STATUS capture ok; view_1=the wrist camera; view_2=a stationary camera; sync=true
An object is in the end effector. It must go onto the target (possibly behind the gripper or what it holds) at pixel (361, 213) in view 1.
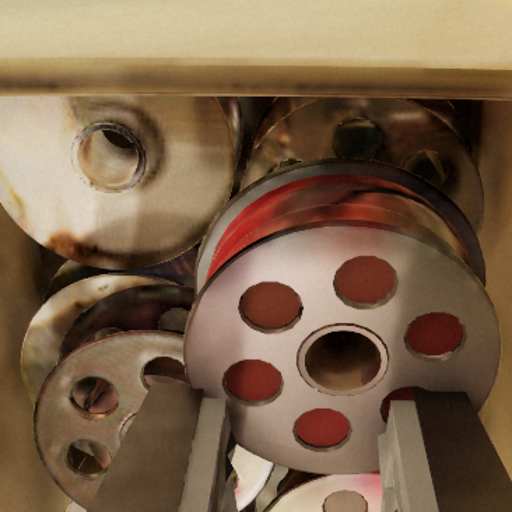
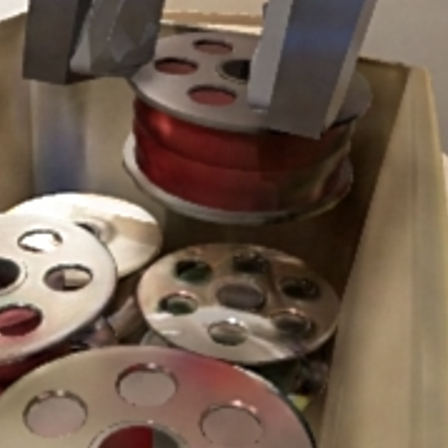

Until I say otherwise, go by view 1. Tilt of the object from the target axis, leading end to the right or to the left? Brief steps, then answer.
Leading end at [340, 286]
10 mm back along its center line: [342, 353]
If it were straight, that would be at [339, 342]
The difference has a component of 3.4 px to the right
At about 11.99 px/mm, that's 3.4 / 11.99 = 0.3 mm
Its back end leans asin(0.3 / 10) = 2° that way, so its leading end points to the left
=> Left
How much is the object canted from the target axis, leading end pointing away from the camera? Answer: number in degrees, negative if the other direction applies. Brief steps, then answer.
If it were straight, the object would be seen about 28° from end-on
It's seen about 34° from end-on
Its back end leans 34 - 28 = 6° further from the camera, so its leading end points nearer to the camera
=> -6
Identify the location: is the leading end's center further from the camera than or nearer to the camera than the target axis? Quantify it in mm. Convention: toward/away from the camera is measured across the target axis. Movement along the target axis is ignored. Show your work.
View 1: leading end at [340, 286], target at [361, 213]
View 2: leading end at [237, 160], target at [239, 293]
Let g be the gap along the axis, d the offset away from view 1's camera, and s the offset to the right in view 1
s ≈ -2.0 mm
In view 1 it looks 6.5 mm out along the axis: 0.41 g + 0.91 d + 0.02 s = 6.5
In view 2 it looks 15.1 mm out along the axis: 0.82 g - 0.56 d - 0.1 s = 15.1
Solving: g = 17.6 mm, d = -0.8 mm
=> 0.8 mm nearer
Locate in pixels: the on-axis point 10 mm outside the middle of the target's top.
[361, 255]
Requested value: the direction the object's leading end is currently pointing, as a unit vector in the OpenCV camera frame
[-0.03, -0.60, 0.80]
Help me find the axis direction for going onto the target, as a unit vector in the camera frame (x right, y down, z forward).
[0.00, -0.51, 0.86]
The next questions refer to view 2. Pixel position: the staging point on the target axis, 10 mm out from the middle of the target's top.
[246, 224]
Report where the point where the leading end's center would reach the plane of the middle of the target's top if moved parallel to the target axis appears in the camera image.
[225, 287]
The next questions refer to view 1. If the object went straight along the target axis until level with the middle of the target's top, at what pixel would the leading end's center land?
[342, 207]
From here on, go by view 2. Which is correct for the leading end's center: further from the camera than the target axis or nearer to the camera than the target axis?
Further
